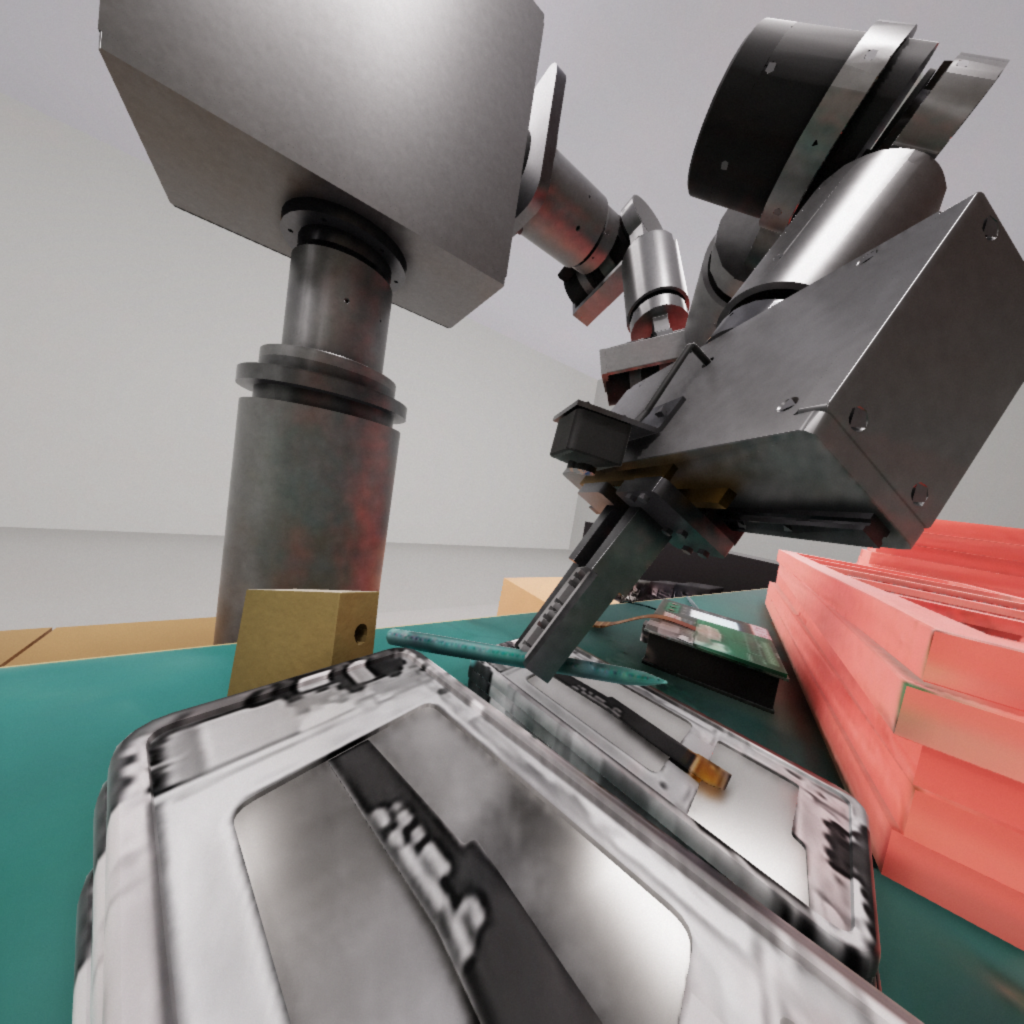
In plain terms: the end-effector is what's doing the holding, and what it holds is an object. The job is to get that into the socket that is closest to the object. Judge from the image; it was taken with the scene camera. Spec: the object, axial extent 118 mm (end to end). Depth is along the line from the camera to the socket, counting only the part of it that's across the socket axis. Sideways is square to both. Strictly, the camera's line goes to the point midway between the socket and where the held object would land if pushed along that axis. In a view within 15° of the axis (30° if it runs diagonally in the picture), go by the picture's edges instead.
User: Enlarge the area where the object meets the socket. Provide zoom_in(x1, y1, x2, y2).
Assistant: zoom_in(320, 610, 450, 740)
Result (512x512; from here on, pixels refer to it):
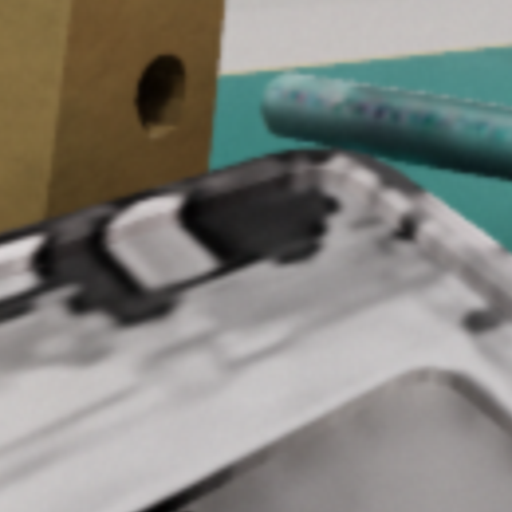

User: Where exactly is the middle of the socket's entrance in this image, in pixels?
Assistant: (162, 95)

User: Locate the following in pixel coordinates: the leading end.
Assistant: (269, 102)

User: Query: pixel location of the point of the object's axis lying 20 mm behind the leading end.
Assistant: (444, 132)

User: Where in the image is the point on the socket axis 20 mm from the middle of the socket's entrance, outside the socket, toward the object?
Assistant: (320, 107)

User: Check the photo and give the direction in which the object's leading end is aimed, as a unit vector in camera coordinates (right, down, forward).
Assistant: [-0.99, -0.13, 0.08]

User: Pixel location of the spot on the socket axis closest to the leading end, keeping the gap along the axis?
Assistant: (241, 101)

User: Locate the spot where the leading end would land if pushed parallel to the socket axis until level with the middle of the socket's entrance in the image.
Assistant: (191, 96)

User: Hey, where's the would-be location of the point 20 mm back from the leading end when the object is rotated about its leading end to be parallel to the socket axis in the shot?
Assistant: (429, 114)

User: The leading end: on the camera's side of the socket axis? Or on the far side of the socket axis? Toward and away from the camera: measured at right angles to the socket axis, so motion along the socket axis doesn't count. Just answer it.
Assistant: far side

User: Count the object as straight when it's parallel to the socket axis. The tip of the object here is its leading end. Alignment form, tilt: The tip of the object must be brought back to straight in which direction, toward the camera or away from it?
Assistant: The tip must be brought back 15° away from the camera.

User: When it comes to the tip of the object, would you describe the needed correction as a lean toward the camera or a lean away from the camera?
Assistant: Away

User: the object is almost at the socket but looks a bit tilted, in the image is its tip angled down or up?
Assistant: its tip is angled up.

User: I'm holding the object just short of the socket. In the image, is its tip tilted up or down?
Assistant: Up
